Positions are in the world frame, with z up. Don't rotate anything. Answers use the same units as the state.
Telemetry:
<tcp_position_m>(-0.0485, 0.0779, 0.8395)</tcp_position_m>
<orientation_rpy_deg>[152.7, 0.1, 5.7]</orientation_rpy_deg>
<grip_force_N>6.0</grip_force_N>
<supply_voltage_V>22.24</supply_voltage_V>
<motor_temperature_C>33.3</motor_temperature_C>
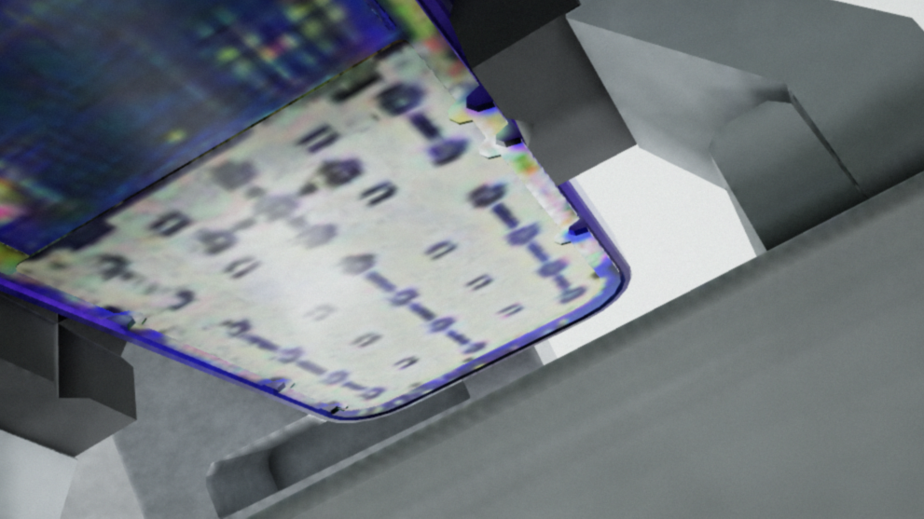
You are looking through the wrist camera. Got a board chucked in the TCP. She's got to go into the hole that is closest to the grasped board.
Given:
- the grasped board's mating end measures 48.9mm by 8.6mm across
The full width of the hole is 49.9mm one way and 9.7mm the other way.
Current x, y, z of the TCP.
(-0.0485, 0.0779, 0.8395)
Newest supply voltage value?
22.24 V
